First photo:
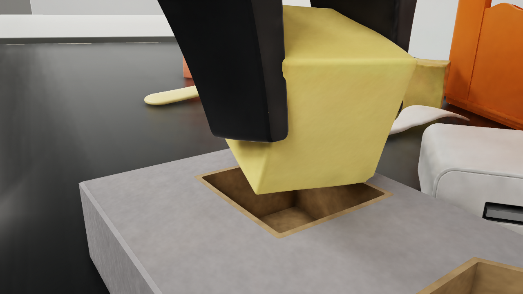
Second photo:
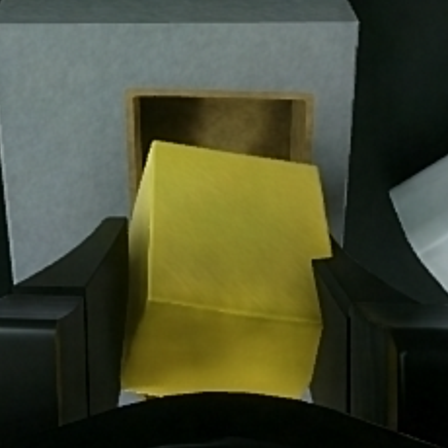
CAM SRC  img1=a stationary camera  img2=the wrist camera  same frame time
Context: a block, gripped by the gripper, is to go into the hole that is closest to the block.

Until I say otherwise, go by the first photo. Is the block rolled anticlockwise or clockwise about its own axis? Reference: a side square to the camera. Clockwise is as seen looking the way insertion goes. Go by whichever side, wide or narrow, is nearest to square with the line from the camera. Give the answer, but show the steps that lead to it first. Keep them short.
Across its leading end, its midline runs from (231,153) to (339,144)
Square to the camera, that would run from (230,132) to (348,165)
So it's rolled about 34° anticlockwise
Answer: Anticlockwise
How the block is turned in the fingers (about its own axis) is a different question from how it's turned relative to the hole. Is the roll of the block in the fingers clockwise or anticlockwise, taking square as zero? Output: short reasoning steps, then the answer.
Across its leading end, its midline runs from (231,153) to (339,144)
Square in the fingers, that would run from (237,162) to (332,137)
So it's rolled about 13° clockwise
Answer: Clockwise
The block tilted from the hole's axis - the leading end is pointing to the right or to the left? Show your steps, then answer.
Leading end at (289,148)
30 mm back along its center line: (316,50)
If it were straight, that would be at (293,40)
The difference has a component of 23.3 px to the right
At about 4.01 px/mm, that's 23.3 / 4.01 = 5.8 mm
Its back end leans asin(5.8 / 30) = 11° that way, so its leading end points to the left
Answer: Left
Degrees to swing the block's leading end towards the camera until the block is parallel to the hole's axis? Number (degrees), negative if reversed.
14
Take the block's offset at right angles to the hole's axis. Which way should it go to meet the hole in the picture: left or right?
Right
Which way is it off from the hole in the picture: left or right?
Left
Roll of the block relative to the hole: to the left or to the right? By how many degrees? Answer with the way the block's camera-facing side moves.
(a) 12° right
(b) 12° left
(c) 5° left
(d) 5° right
b
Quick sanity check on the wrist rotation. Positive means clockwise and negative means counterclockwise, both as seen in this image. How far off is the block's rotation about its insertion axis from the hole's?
12°
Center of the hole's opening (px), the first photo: (290,185)
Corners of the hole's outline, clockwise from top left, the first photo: (200,177), (296,152), (386,193), (280,235)
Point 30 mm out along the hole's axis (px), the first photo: (294,84)
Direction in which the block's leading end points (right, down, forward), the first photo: [-0.19, 0.80, 0.56]
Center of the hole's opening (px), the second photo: (218,172)
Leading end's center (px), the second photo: (217,202)
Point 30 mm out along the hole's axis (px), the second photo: (225,261)
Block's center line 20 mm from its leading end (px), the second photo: (220,288)
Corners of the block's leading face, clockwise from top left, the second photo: (152,138), (320,163), (273,258), (125,237)
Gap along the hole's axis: 11.6 mm
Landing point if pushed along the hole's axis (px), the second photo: (214,171)
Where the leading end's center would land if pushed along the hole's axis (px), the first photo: (287,185)
